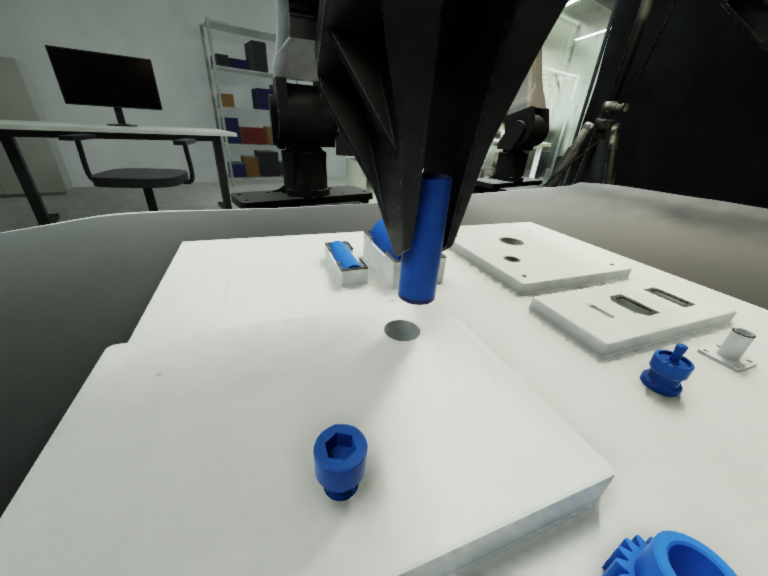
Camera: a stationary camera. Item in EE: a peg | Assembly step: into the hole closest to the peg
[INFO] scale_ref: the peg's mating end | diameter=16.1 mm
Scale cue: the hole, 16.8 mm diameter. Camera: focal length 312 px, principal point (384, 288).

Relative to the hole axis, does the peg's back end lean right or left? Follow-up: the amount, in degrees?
0 deg

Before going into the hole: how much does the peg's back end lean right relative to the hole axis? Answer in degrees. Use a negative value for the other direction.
0

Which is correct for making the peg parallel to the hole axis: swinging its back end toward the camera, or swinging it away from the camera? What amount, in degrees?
0 deg
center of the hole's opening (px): (402, 329)
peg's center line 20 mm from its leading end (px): (421, 253)
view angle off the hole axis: 55 deg
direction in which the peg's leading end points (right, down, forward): [-0.06, 0.89, 0.46]
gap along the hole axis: 19 mm
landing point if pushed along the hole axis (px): (412, 331)
